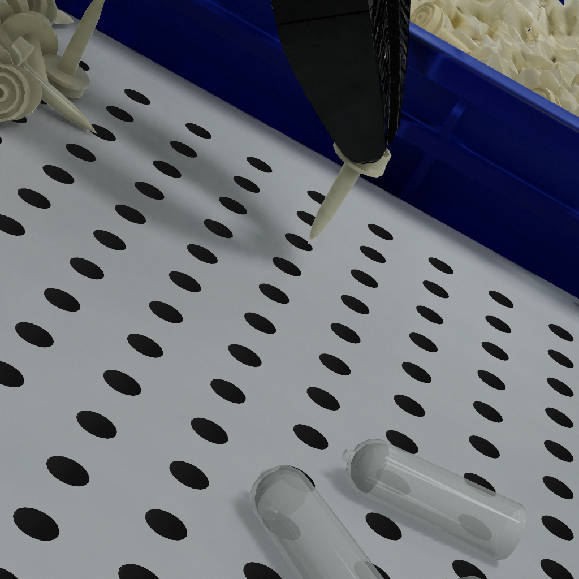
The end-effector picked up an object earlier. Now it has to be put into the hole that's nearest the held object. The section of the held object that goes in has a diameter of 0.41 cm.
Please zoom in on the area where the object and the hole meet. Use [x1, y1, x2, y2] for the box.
[220, 160, 390, 330]
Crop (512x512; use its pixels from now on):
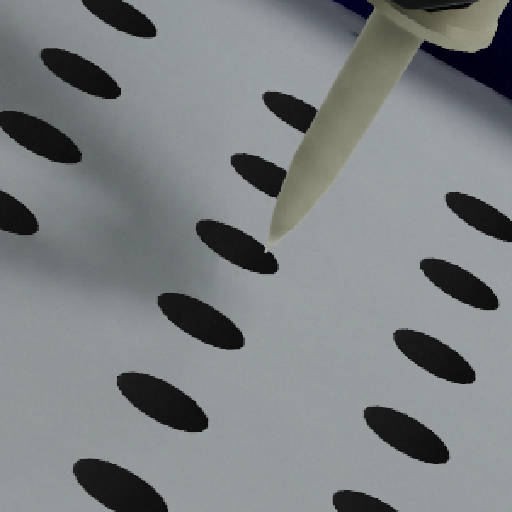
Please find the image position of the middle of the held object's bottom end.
(264, 254)
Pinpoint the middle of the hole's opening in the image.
(201, 321)
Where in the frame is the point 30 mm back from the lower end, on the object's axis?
(404, 15)
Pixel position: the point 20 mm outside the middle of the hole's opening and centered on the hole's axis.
(291, 162)
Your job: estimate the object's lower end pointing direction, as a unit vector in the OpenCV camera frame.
[-0.47, 0.80, 0.38]
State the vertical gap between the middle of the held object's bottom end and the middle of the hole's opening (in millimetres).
9 mm
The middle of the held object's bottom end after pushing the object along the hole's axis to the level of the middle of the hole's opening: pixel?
(223, 326)
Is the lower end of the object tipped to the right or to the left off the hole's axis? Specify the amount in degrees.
left, 1°
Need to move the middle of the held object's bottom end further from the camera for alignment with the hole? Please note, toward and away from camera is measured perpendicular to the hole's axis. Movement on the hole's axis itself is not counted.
no
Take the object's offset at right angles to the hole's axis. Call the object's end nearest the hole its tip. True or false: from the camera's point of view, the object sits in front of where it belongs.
False
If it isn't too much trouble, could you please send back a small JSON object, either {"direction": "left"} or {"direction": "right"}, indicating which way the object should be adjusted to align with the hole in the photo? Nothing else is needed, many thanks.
{"direction": "left"}
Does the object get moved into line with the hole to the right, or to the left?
left
